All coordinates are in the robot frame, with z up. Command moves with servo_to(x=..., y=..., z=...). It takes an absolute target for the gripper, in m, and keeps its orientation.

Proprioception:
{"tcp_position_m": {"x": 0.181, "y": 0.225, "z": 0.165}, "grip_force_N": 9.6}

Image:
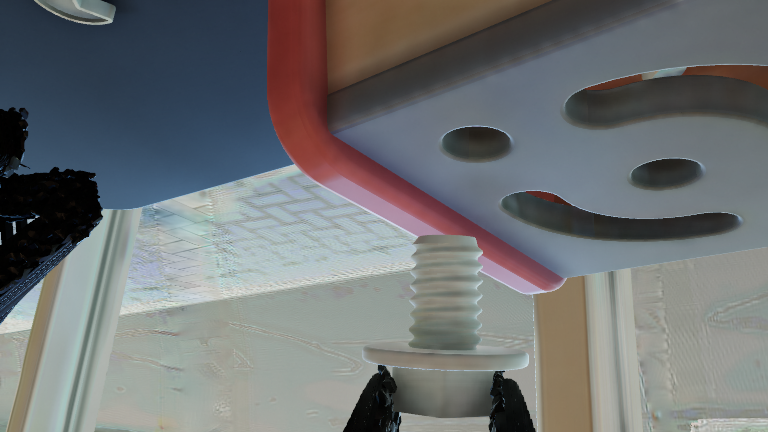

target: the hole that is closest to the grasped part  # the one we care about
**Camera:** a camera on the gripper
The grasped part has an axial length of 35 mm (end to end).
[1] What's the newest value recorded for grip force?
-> 9.6 N
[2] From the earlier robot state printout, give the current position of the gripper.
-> {"x": 0.181, "y": 0.225, "z": 0.165}
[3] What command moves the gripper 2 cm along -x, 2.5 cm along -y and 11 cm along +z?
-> servo_to(x=0.161, y=0.200, z=0.275)
